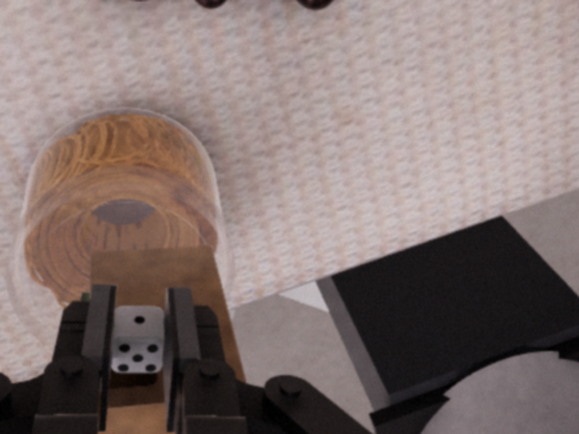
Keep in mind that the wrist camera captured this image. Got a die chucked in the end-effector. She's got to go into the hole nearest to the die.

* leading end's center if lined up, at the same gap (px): (130, 351)
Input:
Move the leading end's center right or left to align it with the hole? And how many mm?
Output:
left, 1.8 mm
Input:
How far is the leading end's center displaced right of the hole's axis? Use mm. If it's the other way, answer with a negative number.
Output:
1.8
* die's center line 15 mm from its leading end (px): (139, 320)
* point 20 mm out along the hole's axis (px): (129, 316)
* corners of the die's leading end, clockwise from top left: (112, 339), (160, 340), (161, 376), (111, 376)
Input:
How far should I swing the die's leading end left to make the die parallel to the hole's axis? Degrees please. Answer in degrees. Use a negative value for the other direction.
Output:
-4
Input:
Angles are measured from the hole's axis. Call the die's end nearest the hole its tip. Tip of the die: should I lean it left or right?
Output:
Right.
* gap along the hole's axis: 6.8 mm
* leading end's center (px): (136, 357)
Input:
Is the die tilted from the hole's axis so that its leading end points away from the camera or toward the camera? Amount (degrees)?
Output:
away, 4°
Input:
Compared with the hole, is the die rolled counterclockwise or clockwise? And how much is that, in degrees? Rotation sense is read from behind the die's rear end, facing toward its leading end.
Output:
clockwise, 3°
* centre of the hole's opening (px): (130, 367)
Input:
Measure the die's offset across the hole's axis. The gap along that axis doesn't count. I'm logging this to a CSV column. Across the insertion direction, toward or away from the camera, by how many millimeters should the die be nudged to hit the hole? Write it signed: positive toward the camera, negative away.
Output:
-3.1
